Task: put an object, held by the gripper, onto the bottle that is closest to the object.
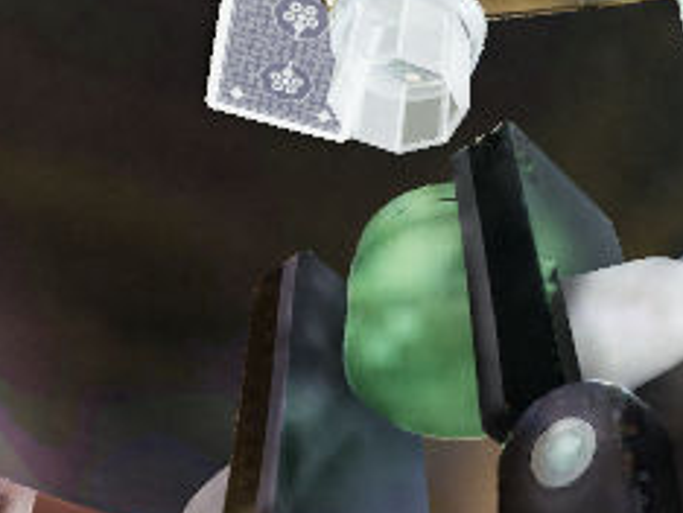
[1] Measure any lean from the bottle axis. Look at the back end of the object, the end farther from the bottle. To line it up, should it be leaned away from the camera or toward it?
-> Away

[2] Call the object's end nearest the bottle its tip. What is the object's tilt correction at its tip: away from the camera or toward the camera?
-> The tip needs 14° toward the camera.

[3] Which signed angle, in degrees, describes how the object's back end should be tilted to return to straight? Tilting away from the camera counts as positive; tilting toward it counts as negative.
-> +14°

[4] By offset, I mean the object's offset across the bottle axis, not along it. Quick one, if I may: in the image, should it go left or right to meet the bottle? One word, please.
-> left

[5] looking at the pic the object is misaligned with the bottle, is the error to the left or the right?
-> to the right

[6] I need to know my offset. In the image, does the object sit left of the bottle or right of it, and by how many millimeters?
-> Right of it, 9.7 mm
